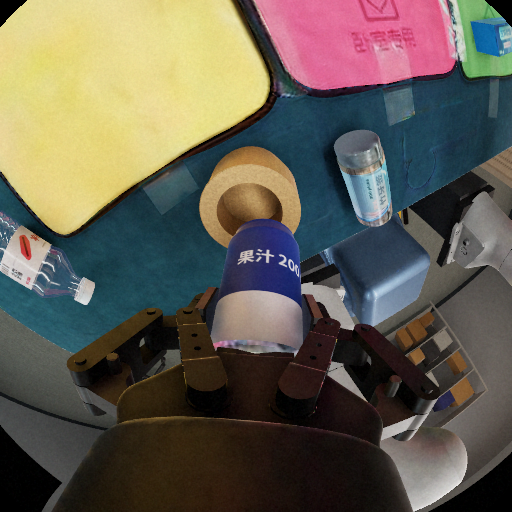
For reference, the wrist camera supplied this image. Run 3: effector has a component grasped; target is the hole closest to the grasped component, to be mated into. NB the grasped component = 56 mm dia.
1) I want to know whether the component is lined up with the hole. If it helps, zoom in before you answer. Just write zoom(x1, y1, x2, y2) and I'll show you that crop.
zoom(120, 140, 360, 380)
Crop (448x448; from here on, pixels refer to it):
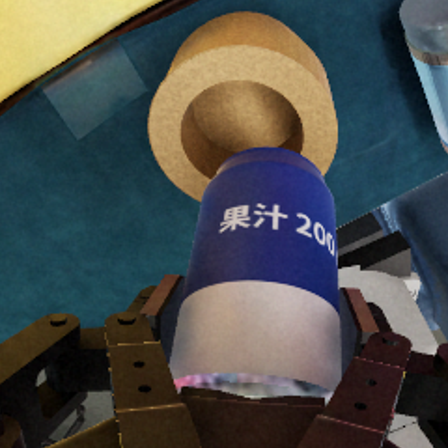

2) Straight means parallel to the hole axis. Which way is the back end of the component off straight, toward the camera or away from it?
Away from the camera, by 9.5°.

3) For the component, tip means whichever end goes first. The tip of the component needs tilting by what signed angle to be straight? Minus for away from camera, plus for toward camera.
-9.5°

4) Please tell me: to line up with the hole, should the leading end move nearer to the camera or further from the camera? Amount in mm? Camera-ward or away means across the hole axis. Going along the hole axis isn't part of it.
nearer, 14.1 mm

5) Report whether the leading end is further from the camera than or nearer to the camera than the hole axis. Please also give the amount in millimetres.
further, 14.1 mm

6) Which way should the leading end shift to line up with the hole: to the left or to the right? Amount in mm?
left, 15.0 mm

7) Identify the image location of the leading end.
[269, 189]

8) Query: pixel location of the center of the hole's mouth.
[241, 137]

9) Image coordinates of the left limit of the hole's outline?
[180, 131]

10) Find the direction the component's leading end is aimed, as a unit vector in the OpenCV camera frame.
[0.08, -0.75, 0.66]

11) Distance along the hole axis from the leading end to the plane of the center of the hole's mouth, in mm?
18.3 mm

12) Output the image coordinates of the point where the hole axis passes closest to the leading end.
[237, 158]

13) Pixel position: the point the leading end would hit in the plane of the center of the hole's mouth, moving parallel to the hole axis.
[270, 167]

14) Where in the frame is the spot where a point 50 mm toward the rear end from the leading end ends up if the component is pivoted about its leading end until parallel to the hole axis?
[264, 272]
